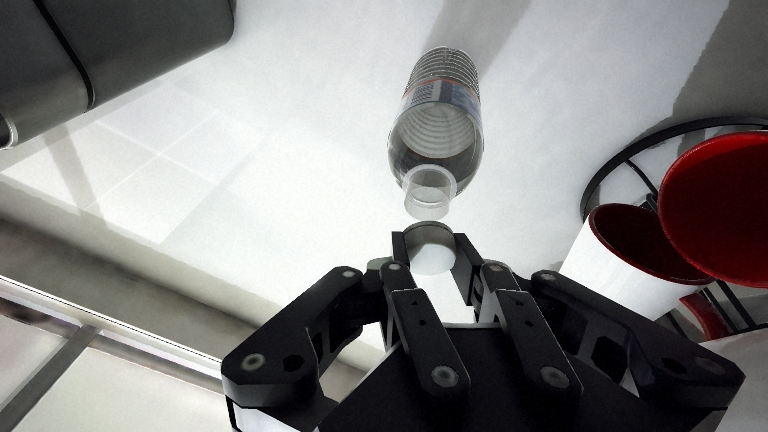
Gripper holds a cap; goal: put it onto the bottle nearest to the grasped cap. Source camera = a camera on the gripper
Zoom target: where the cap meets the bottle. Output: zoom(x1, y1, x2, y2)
zoom(360, 140, 500, 280)
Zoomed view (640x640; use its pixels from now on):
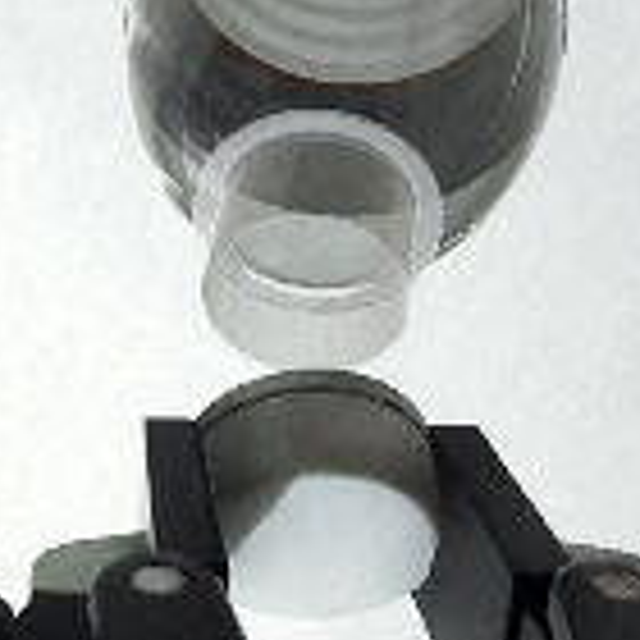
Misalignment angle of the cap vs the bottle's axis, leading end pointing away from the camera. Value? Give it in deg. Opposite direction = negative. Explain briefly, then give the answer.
If it were straight, the cap would be seen about 47° from end-on
It's seen about 48° from end-on
Its rear end leans 48 - 47 = 1° further from the camera, so its leading end points nearer to the camera
So: -1
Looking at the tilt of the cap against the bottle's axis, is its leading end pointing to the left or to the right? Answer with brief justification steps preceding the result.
Leading end at x=305, y=456
10 mm back along its center line: x=312, y=520
If it were straight, that would be at x=297, y=518
The difference has a component of 14.9 px to the right
At about 8.66 px/mm, that's 14.9 / 8.66 = 1.7 mm
Its rear end leans asin(1.7 / 10) = 10° that way, so its leading end points to the left
So: left
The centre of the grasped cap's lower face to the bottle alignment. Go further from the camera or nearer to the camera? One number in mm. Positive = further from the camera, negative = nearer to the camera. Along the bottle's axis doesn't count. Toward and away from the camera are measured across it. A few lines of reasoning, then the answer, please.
Leading end at x=305, y=456, bottle at x=315, y=222
Gap along the axis ≈ 27.1 mm
Pushed straight on, it lands at x=323, y=311
Its miss has a component of 87.6 px further from the camera
Scale that way ≈ 5.86 px/mm
Offset = 87.6 / 5.86 = 14.9 mm
So: -14.9
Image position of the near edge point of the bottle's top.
x=328, y=117
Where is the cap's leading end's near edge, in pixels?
x=318, y=366
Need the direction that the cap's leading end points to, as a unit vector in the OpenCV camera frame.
[0.02, -0.68, 0.73]
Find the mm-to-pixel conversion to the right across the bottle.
7.8
